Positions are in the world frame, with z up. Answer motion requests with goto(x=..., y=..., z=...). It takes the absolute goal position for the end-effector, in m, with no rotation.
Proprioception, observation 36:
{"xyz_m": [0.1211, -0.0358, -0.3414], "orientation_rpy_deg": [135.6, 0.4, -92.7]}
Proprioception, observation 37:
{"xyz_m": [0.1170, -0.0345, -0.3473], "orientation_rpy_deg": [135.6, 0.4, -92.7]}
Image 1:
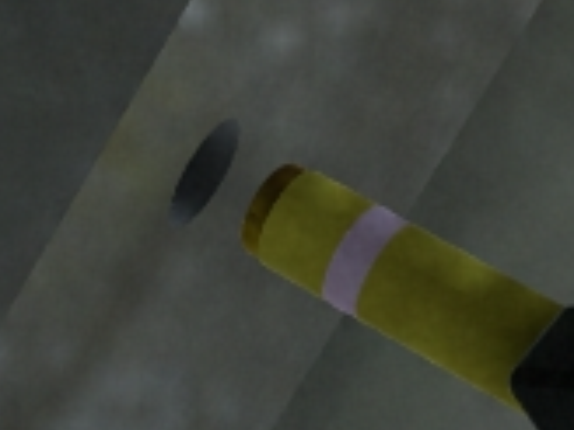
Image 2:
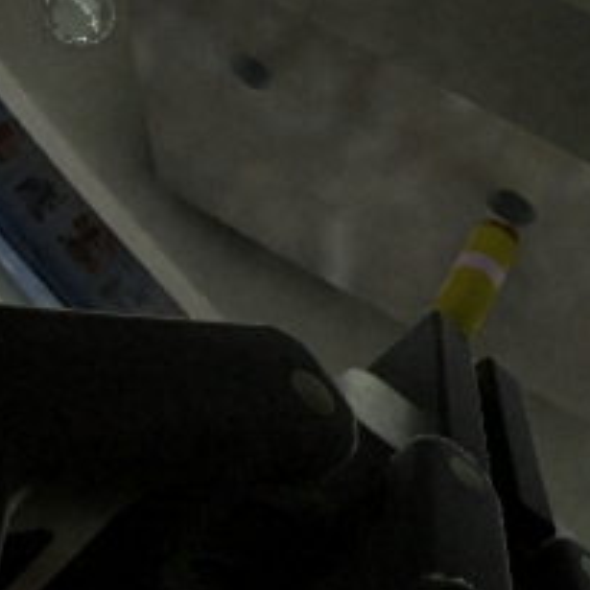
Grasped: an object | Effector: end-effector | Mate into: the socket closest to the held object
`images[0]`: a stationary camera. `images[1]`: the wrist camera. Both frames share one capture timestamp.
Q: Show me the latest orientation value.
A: [135.6, 0.4, -92.7]
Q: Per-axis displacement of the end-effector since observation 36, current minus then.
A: [-0.0041, 0.0013, -0.0059]
